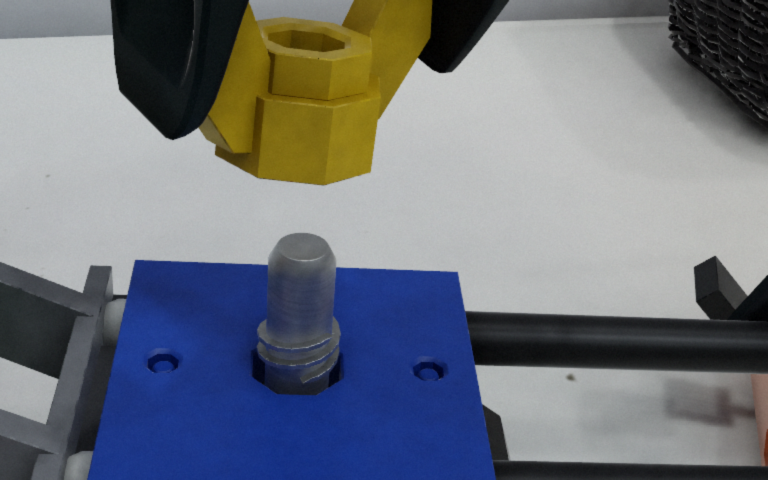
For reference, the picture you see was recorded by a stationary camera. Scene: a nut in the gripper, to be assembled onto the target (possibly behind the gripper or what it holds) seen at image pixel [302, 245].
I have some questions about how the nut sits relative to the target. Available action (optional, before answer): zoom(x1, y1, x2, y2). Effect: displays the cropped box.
zoom(60, 0, 520, 460)
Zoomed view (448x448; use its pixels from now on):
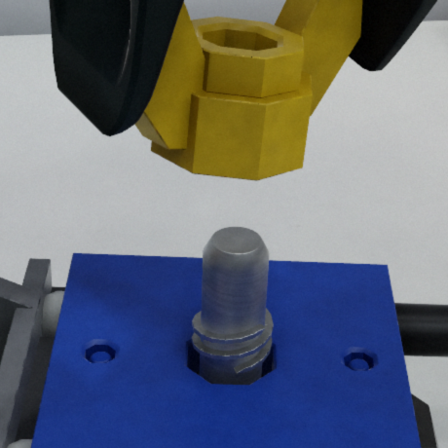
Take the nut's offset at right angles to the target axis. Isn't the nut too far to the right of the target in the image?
No
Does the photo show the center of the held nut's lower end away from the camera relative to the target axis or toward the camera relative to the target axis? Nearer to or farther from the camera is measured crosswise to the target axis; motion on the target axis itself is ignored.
Away
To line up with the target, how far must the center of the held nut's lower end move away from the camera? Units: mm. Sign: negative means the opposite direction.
-1.4
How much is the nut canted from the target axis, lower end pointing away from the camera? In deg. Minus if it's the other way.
-7
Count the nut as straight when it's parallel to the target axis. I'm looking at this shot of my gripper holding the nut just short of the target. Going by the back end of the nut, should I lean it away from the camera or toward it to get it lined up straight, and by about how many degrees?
Toward the camera, 7°
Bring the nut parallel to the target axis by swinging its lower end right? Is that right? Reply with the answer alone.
Yes
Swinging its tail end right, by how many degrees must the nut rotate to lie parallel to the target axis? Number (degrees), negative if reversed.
-3
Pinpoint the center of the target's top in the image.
(236, 239)
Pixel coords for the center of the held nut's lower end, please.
(228, 150)
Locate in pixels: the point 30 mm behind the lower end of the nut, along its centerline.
(241, 22)
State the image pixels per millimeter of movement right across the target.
4.2
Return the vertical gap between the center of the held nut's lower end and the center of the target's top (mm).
23.4 mm
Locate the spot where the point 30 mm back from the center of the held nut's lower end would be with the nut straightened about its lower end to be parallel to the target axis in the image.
(233, 27)
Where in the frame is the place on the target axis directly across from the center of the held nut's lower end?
(240, 153)
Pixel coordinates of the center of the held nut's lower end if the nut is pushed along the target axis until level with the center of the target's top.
(224, 235)
